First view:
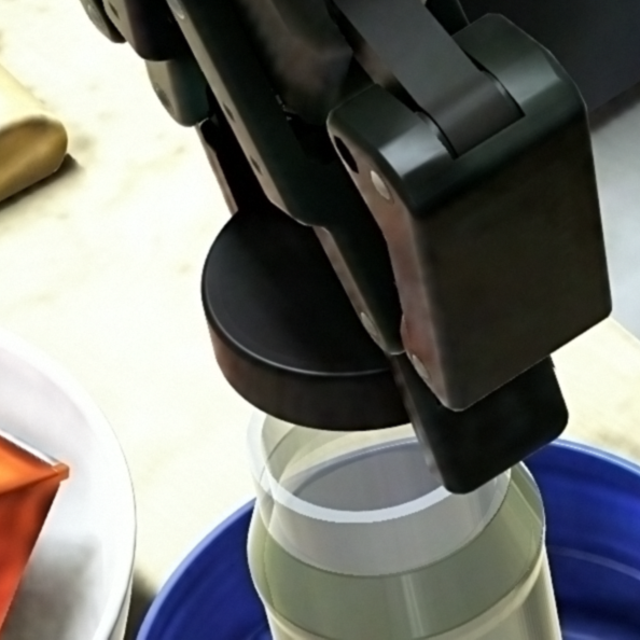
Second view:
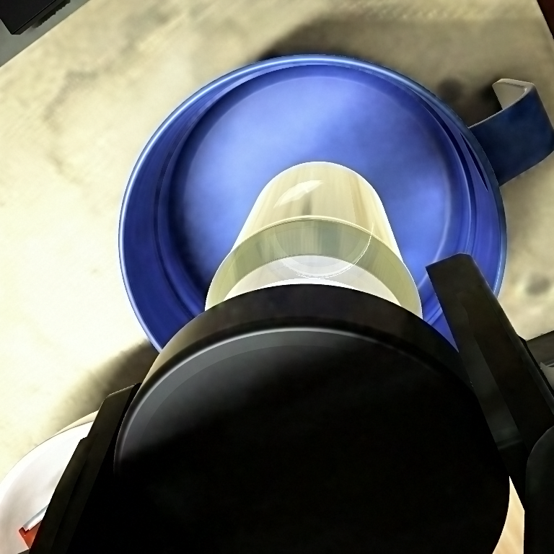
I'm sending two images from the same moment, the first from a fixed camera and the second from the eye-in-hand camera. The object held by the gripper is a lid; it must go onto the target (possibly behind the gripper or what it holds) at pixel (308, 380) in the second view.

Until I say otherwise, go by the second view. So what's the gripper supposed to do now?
Shift the lid 0.7 mm left and 4.0 mm away from the camera. Then slide it straight on.
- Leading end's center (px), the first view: [374, 315]
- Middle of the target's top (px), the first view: [372, 427]
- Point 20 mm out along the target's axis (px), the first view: [352, 337]
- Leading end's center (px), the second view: [309, 445]
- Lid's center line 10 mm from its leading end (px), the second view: [305, 493]
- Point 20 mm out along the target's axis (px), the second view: [304, 447]
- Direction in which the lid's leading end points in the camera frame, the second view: [0.09, -0.36, 0.93]
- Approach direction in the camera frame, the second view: [0.08, -0.35, 0.93]
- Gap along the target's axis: 24.8 mm
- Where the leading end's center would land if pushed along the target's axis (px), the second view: [313, 361]
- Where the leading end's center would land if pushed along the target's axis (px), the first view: [398, 427]

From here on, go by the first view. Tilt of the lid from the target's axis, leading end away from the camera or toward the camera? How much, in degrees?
1° toward
